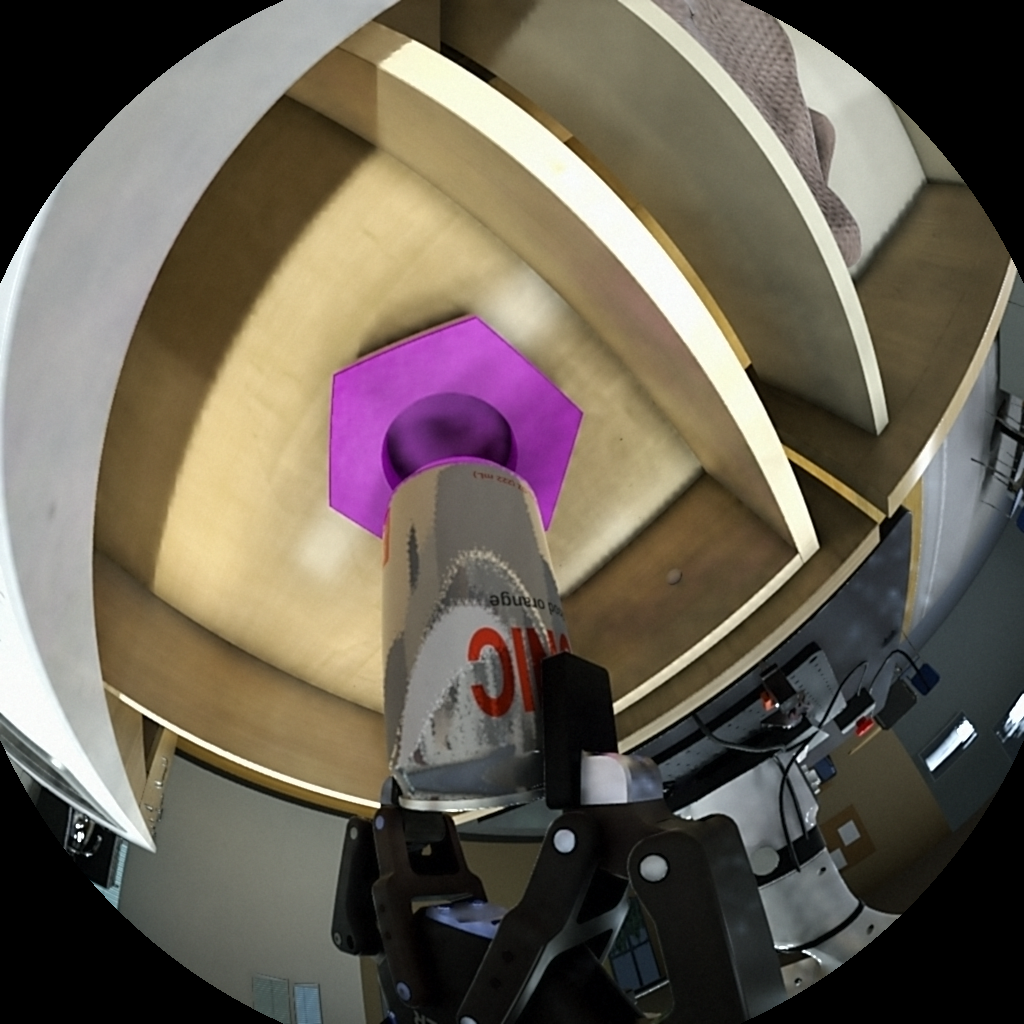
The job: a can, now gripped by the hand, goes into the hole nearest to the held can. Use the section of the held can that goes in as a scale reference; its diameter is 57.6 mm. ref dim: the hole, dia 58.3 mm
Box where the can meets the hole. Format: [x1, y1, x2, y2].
[320, 310, 950, 940]
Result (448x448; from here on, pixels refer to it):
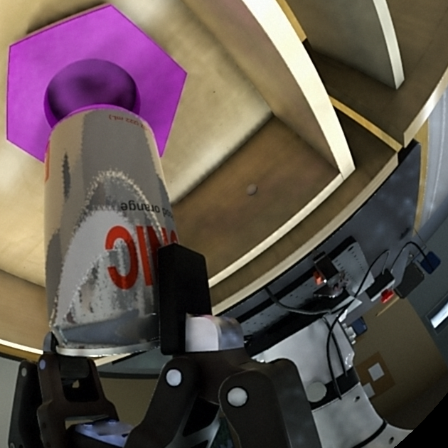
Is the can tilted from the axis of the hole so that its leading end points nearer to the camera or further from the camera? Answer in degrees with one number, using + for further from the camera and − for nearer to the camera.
-22
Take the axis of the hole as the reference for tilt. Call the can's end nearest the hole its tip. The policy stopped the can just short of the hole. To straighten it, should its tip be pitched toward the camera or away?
Its tip should be pitched away from the camera.
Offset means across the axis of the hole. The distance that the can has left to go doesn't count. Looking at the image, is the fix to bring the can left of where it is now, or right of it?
The fix is to bring it left.
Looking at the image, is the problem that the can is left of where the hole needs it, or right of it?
It's right of it.
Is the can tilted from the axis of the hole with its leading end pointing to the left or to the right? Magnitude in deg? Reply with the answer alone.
left, 1 degree
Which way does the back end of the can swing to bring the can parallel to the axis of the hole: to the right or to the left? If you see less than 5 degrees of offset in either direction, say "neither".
neither
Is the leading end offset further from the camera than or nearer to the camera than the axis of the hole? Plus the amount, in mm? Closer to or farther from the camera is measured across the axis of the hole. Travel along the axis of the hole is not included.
further, 8 mm
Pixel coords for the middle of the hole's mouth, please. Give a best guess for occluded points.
[92, 106]
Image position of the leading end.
[99, 133]
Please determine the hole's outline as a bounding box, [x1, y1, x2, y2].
[43, 58, 140, 147]
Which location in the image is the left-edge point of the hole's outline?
[43, 108]
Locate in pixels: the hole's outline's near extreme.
[90, 58]
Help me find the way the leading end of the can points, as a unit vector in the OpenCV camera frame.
[-0.15, -0.80, 0.58]
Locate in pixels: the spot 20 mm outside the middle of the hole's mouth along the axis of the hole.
[92, 121]
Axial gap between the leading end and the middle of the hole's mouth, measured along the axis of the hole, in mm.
20 mm
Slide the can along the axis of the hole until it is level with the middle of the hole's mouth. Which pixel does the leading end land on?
[98, 118]
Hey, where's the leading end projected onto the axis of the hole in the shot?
[92, 120]
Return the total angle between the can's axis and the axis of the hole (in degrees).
22 degrees
